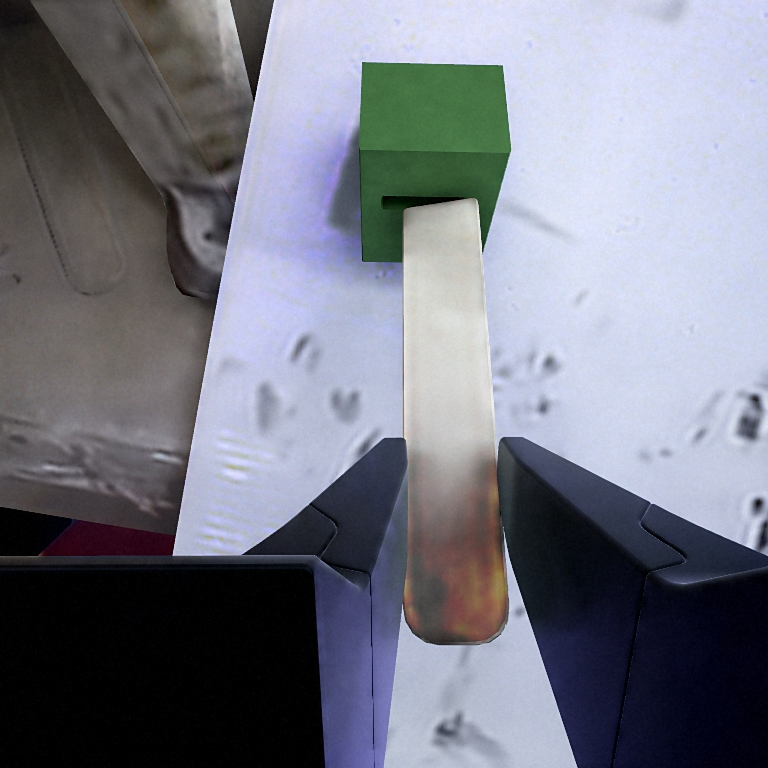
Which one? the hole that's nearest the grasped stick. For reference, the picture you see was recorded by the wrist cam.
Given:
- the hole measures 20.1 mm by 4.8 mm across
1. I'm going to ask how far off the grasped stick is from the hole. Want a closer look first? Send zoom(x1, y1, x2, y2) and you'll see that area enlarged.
zoom(200, 50, 590, 440)
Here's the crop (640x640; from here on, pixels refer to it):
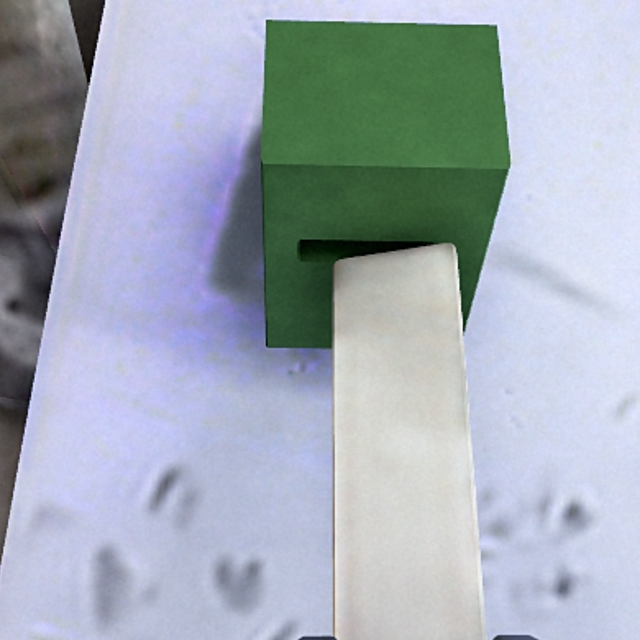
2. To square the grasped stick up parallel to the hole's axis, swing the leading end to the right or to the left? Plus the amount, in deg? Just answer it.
0°
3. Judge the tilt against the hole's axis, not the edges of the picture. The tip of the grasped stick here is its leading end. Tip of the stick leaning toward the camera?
No
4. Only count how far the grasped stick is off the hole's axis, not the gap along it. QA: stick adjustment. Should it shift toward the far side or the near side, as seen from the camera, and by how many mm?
Far side, 2.1 mm
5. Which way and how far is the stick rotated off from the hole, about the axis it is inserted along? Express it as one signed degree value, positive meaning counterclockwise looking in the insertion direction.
+14°
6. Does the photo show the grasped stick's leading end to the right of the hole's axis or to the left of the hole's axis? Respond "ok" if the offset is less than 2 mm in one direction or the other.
right
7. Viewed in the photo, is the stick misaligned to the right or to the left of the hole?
Right
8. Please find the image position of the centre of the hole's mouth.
(365, 251)
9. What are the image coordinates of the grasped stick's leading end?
(393, 255)
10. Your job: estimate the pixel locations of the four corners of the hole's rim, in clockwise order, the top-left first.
(297, 239), (435, 242), (431, 264), (297, 261)
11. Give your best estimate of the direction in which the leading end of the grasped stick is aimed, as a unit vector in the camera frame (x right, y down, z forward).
[0.01, -0.89, 0.46]
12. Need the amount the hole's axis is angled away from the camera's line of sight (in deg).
49°
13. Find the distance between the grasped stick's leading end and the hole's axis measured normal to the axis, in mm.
4.6 mm
